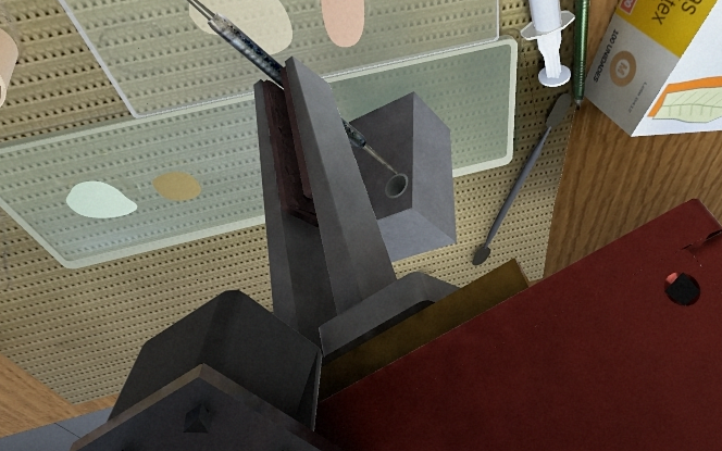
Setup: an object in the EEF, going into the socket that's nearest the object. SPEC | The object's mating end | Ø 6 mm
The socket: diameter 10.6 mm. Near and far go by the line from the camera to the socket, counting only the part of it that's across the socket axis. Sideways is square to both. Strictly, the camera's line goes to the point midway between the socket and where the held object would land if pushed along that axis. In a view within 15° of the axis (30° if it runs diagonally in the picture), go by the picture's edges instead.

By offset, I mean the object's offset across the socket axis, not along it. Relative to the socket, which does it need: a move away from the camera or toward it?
away
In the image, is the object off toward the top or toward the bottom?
Top
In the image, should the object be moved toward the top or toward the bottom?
Bottom
